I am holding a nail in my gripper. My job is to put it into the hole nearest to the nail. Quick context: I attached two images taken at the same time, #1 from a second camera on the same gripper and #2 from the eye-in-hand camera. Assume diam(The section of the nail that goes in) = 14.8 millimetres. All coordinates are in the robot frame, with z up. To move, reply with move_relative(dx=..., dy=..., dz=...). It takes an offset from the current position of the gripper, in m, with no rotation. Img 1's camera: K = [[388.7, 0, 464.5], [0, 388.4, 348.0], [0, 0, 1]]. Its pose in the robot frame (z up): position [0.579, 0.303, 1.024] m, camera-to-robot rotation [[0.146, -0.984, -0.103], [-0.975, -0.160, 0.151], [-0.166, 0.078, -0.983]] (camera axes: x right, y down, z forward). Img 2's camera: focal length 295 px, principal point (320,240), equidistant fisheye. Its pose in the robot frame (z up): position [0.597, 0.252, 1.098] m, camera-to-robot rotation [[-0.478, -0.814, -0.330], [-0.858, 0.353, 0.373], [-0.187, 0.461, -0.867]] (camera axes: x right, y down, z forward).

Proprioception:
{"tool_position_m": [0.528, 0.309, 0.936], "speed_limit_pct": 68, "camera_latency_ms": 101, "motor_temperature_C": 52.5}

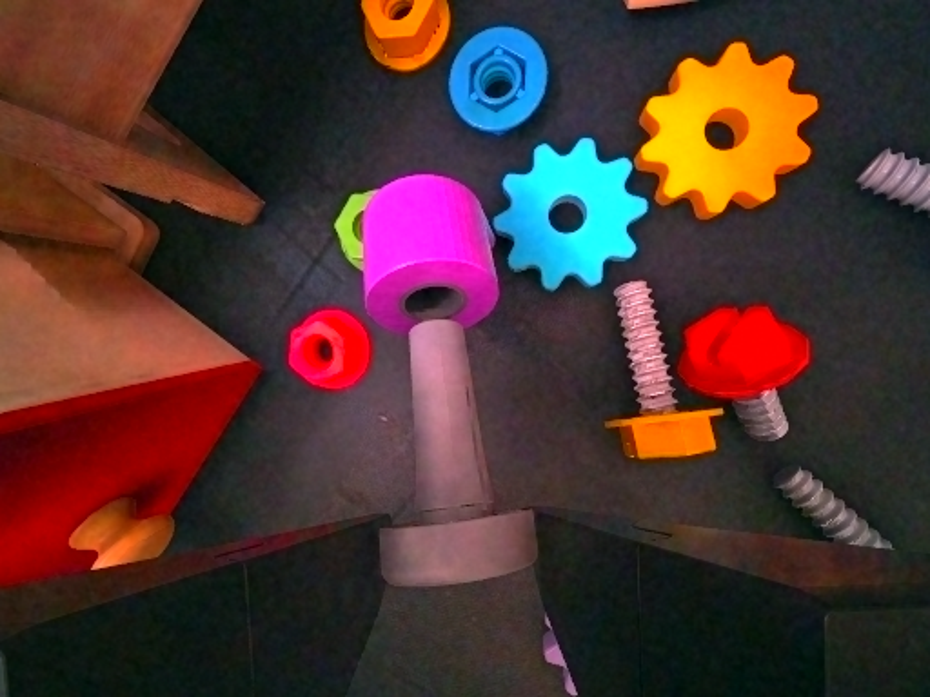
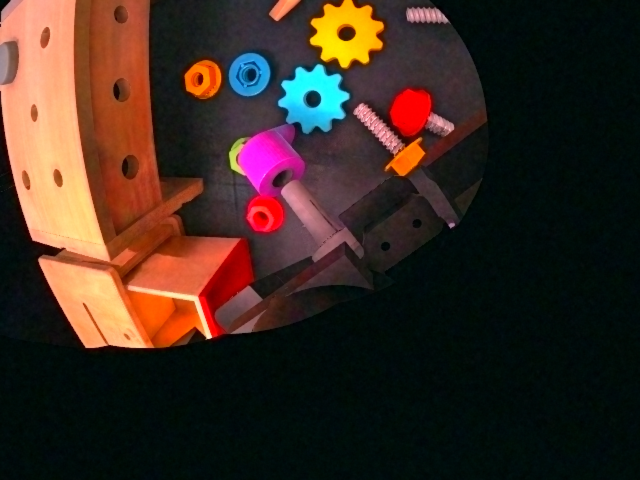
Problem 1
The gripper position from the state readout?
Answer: [0.528, 0.309, 0.936]
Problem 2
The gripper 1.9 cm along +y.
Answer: move_relative(dx=0.000, dy=0.019, dz=0.000)
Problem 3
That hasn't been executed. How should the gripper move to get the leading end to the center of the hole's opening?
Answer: move_relative(dx=0.007, dy=0.002, dz=-0.002)
